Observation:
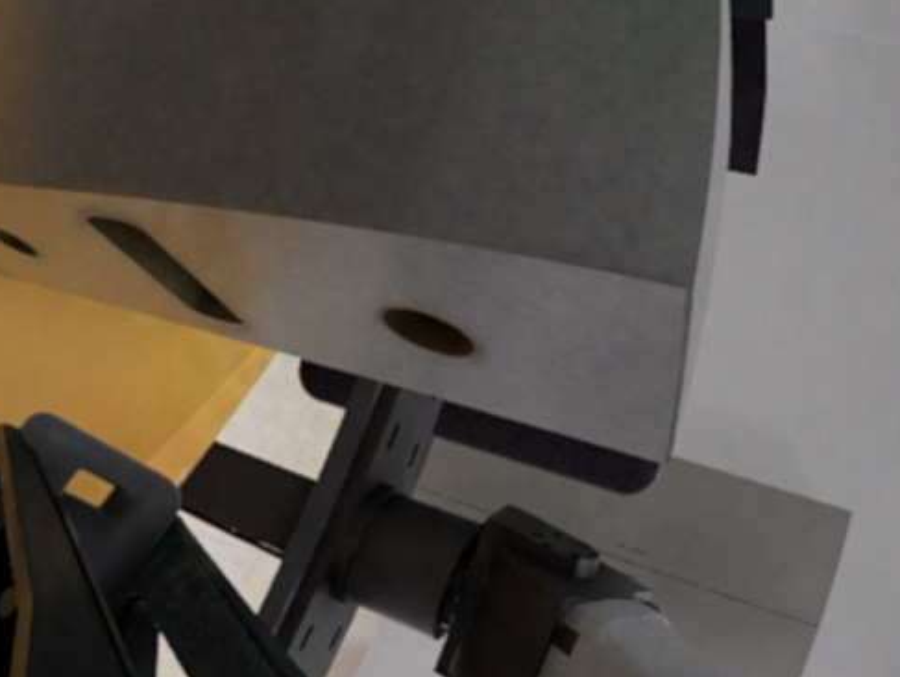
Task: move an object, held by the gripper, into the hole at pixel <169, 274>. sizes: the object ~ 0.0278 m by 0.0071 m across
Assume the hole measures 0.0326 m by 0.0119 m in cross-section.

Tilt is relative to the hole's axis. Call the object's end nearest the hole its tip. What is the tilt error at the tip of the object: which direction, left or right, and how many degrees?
Right, 10.1°
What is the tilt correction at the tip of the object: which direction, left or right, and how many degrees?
Left, 10.1°
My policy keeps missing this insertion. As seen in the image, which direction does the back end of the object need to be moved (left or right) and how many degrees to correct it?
Right, 10.1 degrees
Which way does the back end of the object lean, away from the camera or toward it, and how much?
Away from the camera, 13.8 degrees.
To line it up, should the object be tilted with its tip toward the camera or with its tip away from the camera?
Tilt it 13.8° with its tip away from the camera.
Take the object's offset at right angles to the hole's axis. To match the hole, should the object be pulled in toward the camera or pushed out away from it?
Pushed out
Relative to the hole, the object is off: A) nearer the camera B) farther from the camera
A
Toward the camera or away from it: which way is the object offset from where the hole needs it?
Toward
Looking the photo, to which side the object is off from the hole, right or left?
Right
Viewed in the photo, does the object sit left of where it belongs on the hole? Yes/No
No
